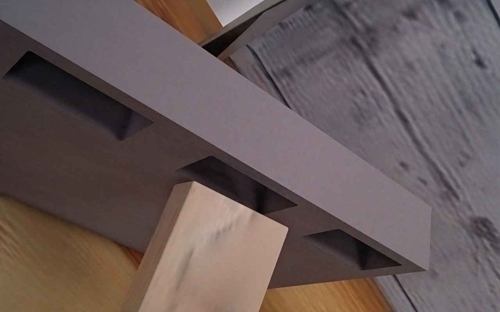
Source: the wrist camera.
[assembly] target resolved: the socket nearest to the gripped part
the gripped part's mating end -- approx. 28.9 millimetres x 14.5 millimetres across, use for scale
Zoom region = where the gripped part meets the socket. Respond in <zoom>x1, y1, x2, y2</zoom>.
<zoom>80, 80, 310, 310</zoom>
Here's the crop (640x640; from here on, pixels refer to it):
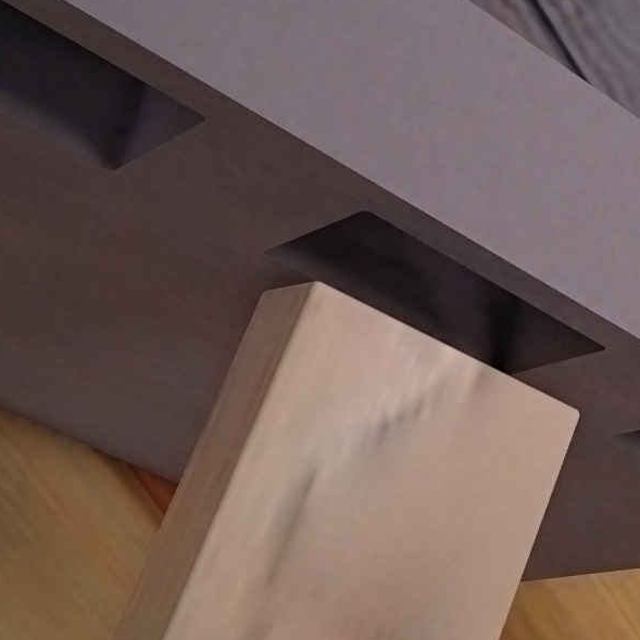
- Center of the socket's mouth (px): (437, 301)
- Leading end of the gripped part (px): (422, 349)
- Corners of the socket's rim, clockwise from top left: (261, 252), (365, 209), (608, 349), (496, 377)
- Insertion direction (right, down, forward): [0.19, -0.86, 0.47]
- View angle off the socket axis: 65°
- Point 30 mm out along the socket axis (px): (368, 605)
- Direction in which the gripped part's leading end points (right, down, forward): [0.36, -0.89, 0.29]
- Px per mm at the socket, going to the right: 10.4
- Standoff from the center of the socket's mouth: 6 mm
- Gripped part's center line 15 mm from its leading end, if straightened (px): (387, 500)
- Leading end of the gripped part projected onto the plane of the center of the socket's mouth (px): (435, 292)
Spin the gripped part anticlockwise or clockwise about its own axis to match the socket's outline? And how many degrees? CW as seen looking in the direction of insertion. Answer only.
10° clockwise
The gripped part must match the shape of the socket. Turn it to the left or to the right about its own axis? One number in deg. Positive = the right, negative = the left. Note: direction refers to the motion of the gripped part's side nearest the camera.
10
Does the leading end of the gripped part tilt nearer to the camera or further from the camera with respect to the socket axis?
Nearer
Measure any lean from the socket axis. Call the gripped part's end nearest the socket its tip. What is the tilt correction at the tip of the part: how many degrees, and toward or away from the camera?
11° away from the camera
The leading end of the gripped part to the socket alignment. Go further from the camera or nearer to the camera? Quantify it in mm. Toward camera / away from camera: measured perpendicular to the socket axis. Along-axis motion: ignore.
2 mm further
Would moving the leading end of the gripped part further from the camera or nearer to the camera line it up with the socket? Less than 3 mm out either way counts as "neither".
neither
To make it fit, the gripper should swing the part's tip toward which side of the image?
Left
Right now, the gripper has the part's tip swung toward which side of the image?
Right
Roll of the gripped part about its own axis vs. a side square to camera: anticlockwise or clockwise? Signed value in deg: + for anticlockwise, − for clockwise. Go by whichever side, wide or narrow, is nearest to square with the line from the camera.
-22
